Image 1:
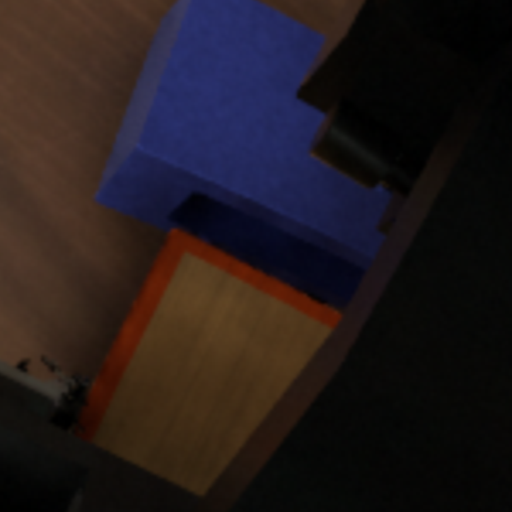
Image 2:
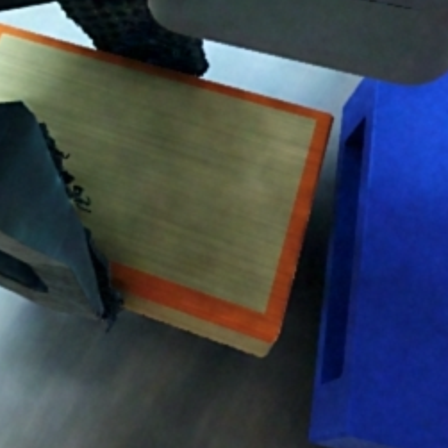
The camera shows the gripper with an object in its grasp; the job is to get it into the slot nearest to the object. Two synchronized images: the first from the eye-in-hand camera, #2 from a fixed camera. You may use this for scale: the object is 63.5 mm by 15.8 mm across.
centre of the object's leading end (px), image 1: [308, 309]
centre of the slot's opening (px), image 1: [319, 268]
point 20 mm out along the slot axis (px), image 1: [296, 356]
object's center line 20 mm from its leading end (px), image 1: [269, 397]
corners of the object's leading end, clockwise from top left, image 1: [174, 223], [456, 376], [421, 387], [160, 248]
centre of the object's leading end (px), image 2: [302, 230]
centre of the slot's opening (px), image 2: [343, 246]
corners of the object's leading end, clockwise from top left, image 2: [336, 112], [279, 337], [265, 360], [320, 146]
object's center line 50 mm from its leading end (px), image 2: [107, 169]
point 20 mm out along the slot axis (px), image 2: [260, 229]
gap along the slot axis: 10.5 mm
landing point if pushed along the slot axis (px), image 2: [346, 240]
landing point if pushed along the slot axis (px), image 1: [320, 263]
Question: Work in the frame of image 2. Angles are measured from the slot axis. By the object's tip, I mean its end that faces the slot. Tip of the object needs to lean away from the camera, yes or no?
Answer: Yes
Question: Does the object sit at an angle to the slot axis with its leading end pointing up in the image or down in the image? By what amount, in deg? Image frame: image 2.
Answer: down, 6 degrees
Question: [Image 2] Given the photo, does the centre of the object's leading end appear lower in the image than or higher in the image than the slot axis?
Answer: higher
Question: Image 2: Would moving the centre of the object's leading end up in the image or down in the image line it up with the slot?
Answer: down
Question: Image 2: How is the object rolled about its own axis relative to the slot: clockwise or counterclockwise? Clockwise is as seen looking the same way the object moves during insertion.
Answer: counterclockwise
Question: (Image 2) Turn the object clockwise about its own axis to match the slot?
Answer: yes
